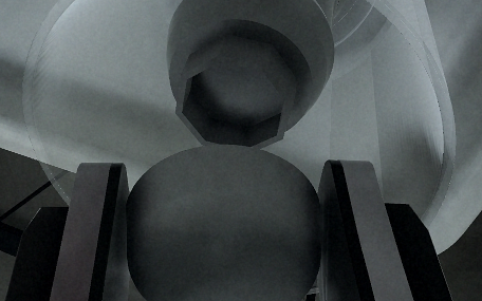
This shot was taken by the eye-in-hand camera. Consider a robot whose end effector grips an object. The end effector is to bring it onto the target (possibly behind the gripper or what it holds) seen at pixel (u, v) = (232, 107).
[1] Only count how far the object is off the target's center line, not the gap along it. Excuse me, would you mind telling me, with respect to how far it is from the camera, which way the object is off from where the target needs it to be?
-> Too near the camera
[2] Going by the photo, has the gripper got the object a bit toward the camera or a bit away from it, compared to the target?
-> A bit toward the camera, 4.5 mm.
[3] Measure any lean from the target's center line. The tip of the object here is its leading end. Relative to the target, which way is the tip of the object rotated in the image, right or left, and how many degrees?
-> Left, 11 degrees
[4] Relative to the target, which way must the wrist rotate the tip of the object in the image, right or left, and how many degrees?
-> Right, 11 degrees
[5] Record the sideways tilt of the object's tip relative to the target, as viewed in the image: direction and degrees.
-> Left, 11°
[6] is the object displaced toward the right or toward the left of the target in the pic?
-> toward the right
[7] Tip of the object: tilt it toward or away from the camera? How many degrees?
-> Toward, 3°
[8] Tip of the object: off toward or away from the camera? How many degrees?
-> Away, 3°
